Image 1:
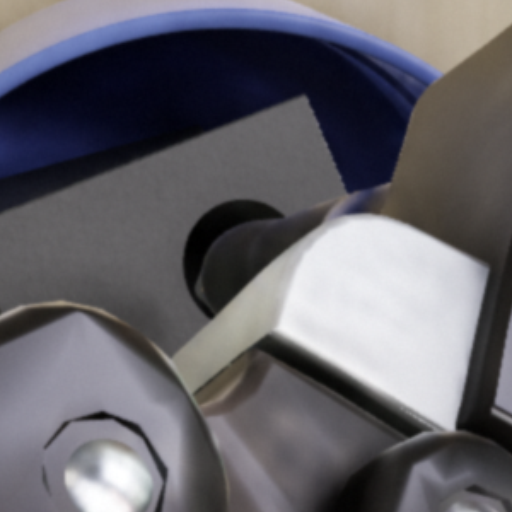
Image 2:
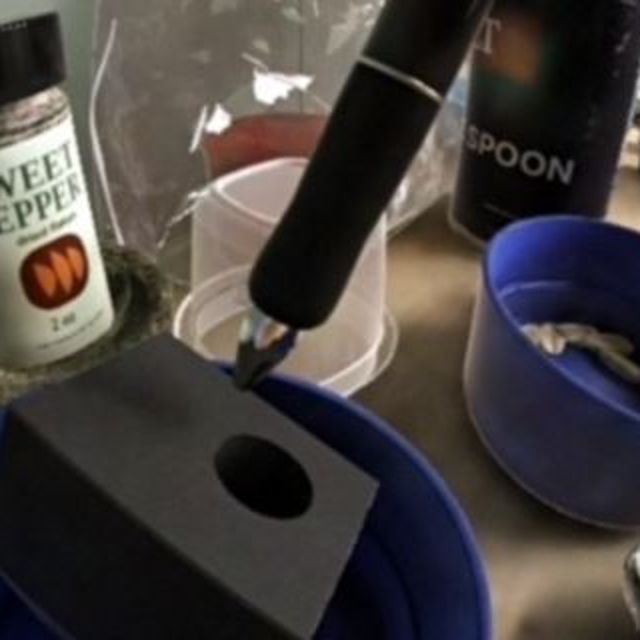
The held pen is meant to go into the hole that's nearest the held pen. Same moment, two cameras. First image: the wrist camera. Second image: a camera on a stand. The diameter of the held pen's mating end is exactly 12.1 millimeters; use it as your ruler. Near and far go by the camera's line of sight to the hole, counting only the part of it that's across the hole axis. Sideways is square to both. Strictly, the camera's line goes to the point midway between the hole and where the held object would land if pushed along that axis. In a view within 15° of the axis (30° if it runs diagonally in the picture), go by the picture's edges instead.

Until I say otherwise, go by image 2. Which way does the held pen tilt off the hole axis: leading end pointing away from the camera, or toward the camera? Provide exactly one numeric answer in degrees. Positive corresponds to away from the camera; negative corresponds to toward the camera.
+1.4
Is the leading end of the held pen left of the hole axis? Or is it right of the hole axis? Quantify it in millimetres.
10.2 mm left
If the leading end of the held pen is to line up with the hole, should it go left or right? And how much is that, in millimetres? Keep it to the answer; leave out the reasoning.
10.2 mm right
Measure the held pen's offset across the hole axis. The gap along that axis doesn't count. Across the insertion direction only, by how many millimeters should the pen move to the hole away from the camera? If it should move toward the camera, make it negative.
-0.9 mm
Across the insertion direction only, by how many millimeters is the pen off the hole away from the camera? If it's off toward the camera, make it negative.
+0.9 mm
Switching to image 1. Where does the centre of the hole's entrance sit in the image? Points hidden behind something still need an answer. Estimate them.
(246, 265)
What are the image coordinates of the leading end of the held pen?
(205, 288)
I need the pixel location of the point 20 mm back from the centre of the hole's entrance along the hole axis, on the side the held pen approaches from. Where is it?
(309, 245)
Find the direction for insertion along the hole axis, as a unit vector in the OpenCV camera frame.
[-0.40, 0.14, 0.90]
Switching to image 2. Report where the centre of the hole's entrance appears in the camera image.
(264, 474)
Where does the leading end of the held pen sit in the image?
(240, 386)
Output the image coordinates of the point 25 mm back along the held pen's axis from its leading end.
(321, 235)
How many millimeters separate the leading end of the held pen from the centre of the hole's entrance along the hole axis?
10.5 mm
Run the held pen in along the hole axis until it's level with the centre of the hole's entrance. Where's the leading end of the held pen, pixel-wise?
(211, 435)
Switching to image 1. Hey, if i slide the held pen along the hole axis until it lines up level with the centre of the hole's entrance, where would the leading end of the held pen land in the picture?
(177, 297)
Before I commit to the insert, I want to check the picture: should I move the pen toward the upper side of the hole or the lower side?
Move it toward the upper side in the picture.
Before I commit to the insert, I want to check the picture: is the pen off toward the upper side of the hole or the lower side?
It's off toward the lower side in the picture.
